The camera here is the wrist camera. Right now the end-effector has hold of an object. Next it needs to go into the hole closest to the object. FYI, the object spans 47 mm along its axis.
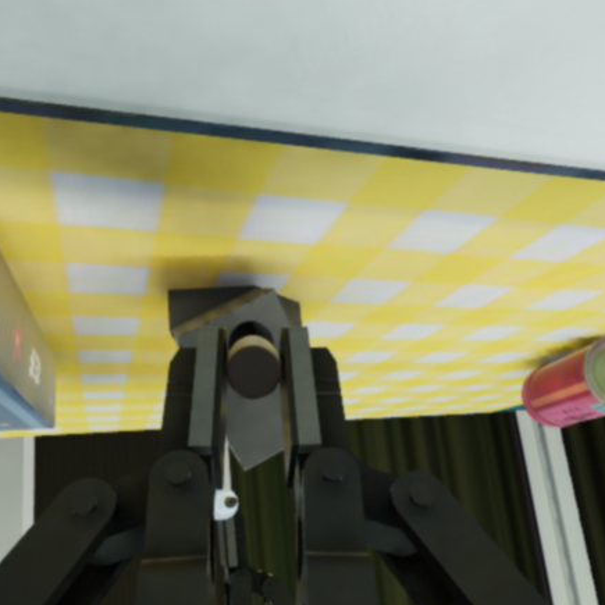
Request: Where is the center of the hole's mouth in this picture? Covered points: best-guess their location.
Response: [251, 344]
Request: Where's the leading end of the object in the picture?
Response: [252, 358]
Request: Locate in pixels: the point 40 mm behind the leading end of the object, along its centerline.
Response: [253, 369]
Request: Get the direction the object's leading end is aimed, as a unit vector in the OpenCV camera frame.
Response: [-0.06, -0.09, 0.99]
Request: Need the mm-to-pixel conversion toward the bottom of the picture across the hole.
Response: 2.8
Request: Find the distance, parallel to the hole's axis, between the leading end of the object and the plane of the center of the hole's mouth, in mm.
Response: Hard to tell when looking along the axis: probably 12 to 33 mm. A look from the side would help.
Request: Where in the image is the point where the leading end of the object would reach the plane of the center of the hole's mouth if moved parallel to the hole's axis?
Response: [242, 353]
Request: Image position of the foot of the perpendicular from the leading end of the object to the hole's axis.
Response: [262, 349]
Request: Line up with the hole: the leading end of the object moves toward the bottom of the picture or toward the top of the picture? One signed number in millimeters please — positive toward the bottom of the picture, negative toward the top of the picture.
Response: -3.1
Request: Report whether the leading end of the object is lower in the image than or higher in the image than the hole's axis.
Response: lower
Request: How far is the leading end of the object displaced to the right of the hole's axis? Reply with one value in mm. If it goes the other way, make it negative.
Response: -3.1
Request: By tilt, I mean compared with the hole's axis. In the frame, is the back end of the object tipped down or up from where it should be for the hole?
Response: up
